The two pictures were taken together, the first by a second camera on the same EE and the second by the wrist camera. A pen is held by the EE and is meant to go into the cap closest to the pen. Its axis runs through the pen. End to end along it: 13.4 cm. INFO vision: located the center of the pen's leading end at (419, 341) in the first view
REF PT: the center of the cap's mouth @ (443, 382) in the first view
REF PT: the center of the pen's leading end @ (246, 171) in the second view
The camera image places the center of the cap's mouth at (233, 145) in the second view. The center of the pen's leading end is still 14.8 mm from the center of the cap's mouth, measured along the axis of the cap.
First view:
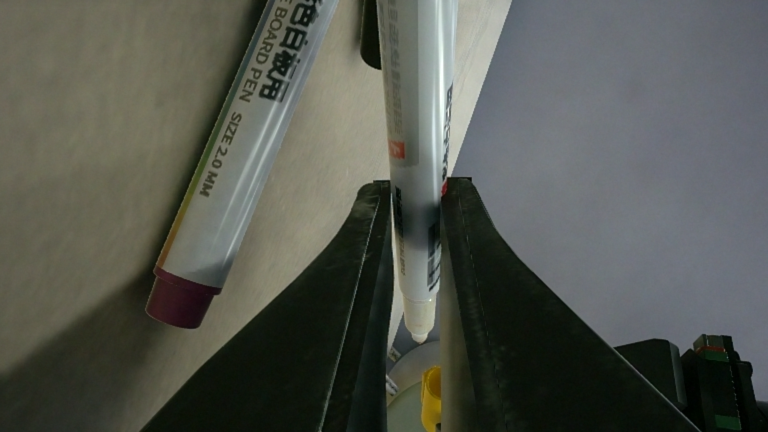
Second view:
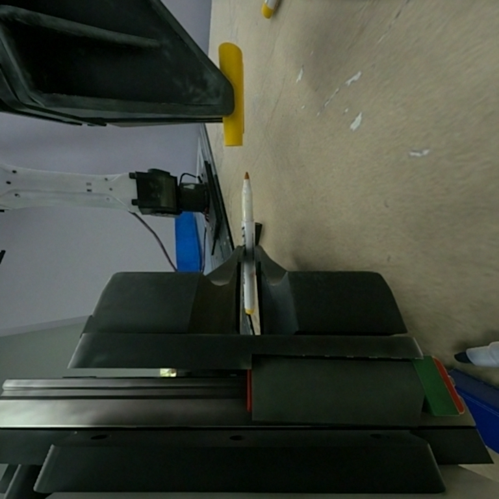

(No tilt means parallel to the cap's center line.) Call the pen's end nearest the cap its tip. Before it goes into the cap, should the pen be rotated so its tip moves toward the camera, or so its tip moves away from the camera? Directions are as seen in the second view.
It should be rotated so its tip moves away from the camera.
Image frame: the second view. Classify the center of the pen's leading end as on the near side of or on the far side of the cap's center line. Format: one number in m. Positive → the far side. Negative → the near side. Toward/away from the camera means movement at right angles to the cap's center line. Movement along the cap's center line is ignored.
0.0066
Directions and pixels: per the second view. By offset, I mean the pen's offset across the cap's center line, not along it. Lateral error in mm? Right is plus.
7.7 mm
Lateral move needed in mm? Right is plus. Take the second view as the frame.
-7.7 mm
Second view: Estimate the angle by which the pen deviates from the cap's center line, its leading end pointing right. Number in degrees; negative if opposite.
-1
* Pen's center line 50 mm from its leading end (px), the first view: (418, 245)
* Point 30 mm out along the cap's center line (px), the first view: (448, 345)
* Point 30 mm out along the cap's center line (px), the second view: (236, 197)
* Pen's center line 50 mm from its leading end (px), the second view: (248, 238)
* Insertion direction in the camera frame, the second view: [-0.01, -0.89, -0.46]
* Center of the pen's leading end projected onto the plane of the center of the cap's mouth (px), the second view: (246, 146)
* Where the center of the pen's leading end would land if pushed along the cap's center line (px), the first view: (419, 359)
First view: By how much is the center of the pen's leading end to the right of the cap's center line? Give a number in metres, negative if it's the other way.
-0.0080
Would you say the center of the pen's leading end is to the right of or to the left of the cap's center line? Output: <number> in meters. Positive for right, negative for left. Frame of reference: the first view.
-0.0080
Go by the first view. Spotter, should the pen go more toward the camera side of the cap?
Yes
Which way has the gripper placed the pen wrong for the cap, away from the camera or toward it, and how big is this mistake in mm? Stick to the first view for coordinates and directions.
Away from the camera, 6.2 mm.
